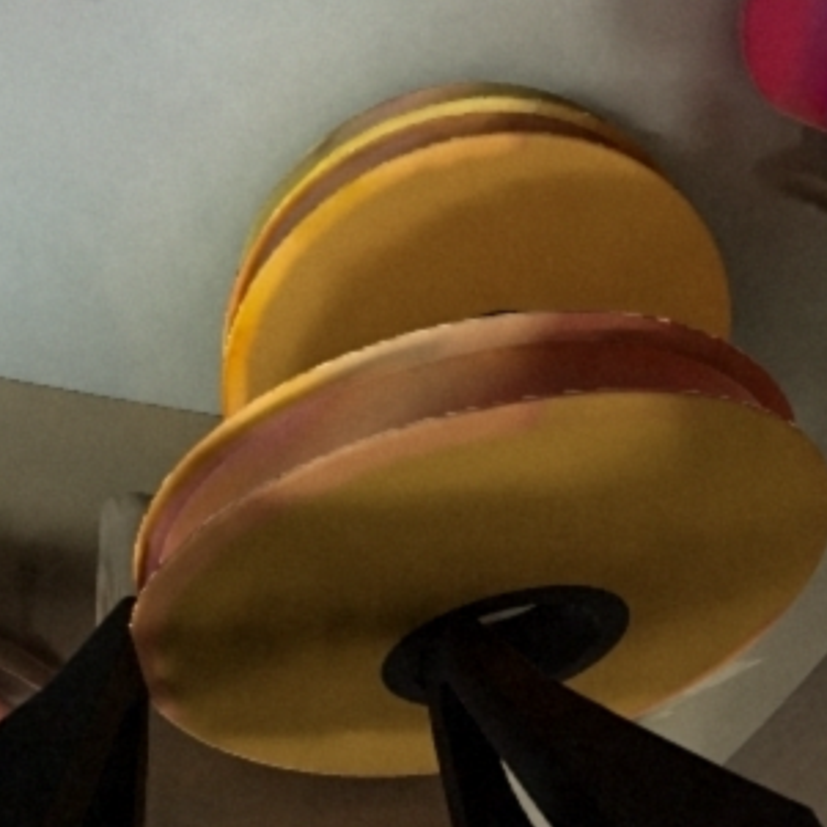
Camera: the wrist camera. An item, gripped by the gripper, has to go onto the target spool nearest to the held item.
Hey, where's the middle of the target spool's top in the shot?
(496, 393)
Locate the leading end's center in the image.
(488, 580)
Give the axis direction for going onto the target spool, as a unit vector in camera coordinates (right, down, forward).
[-0.20, -0.48, 0.85]
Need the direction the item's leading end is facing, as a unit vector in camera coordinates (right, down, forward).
[-0.18, -0.61, 0.77]
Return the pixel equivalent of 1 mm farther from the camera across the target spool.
3.4
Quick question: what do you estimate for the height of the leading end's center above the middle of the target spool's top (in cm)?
4.92 cm
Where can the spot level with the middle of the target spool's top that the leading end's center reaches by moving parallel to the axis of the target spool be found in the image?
(430, 416)
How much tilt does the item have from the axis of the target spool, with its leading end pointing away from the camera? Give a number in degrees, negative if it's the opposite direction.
-8
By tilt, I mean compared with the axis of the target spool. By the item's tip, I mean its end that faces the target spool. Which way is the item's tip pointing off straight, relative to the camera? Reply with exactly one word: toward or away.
toward
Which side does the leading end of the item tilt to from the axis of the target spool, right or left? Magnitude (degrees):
right, 4°
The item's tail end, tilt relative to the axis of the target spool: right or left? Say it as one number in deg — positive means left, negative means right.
4
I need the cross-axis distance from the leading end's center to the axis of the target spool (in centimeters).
1.57 cm
